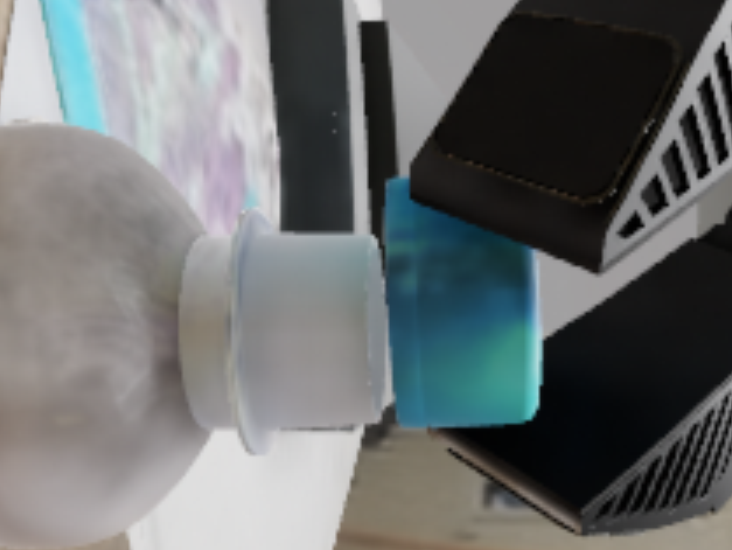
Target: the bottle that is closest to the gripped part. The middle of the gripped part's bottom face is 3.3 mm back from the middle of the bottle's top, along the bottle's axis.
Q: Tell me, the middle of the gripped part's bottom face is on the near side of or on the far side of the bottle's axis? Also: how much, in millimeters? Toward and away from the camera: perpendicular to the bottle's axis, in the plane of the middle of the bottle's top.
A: Unclear from this view: somewhere between 16.0 mm to the near side and 3.0 mm to the far side. A closer look or another angle would help.
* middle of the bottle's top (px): (377, 329)
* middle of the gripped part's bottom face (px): (397, 303)
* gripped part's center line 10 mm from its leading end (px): (476, 299)
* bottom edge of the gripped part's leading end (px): (401, 427)
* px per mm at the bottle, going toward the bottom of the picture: 7.6
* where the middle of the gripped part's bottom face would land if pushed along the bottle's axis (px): (371, 303)
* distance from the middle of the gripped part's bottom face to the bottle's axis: 7.2 mm
